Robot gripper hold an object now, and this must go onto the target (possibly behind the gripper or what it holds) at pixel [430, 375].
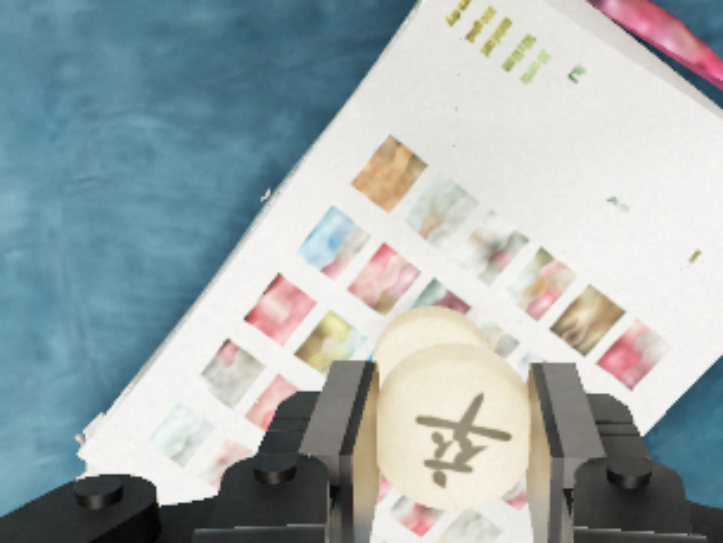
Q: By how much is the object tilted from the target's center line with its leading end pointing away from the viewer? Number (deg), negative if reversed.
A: -1

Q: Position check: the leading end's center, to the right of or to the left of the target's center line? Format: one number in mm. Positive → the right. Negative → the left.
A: 4.5

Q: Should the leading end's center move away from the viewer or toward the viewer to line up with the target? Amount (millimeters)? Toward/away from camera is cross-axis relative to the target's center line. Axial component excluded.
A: away, 12.5 mm

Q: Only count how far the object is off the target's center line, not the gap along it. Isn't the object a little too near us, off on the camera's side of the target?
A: Yes
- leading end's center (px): (453, 413)
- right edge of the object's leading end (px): (532, 418)
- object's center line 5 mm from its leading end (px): (453, 426)
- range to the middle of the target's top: 21.8 cm
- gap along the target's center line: 49.4 mm
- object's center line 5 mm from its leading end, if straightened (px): (453, 426)
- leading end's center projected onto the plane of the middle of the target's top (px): (455, 320)
